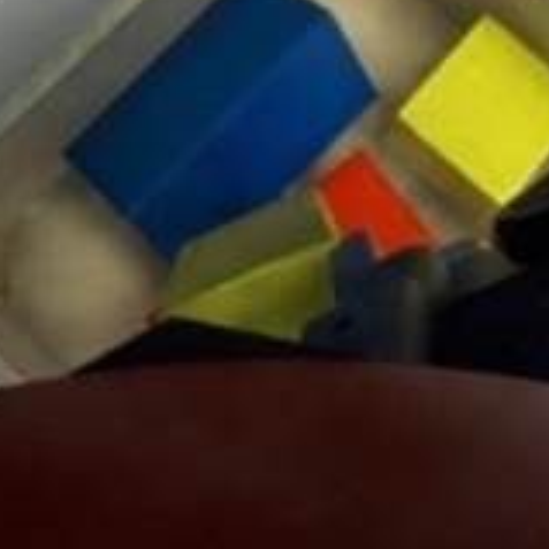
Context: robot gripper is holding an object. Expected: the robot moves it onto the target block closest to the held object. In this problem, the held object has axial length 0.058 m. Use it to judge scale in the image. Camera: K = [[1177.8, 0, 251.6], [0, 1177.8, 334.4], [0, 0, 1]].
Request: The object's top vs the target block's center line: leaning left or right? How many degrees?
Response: right, 0.1°

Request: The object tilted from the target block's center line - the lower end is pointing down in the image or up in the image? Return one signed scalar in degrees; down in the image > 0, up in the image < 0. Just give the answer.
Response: -16.0

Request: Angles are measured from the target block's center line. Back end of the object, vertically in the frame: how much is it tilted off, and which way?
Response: 16.0°, down

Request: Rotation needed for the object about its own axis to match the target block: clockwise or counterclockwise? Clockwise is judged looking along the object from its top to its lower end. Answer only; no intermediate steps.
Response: counterclockwise

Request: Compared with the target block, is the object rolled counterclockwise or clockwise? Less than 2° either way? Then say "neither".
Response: clockwise

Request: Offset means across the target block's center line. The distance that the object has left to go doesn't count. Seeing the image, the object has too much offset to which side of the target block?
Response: The left

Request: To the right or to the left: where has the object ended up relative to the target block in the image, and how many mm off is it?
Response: To the left, 3.4 mm

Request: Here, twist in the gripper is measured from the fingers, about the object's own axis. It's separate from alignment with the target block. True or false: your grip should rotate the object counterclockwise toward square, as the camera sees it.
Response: True

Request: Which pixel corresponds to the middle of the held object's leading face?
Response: (279, 280)

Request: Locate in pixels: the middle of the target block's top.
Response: (294, 286)

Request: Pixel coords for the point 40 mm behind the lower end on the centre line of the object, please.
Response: (280, 330)

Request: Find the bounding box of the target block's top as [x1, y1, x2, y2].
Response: [141, 145, 448, 428]

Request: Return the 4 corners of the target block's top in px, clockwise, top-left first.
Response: (141, 319), (361, 145), (448, 254), (228, 428)

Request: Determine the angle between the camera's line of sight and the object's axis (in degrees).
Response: 11.5°

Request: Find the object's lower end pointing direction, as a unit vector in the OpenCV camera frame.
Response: [0.01, -0.24, 0.97]

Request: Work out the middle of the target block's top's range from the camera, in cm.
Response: 24.7 cm

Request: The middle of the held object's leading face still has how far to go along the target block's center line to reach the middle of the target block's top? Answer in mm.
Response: Can't tell exactly from nearly end-on: about 14 to 40 mm. A look from the side would settle it.

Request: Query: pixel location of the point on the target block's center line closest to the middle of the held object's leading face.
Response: (296, 279)

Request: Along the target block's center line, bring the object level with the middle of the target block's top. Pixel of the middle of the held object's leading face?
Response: (278, 287)
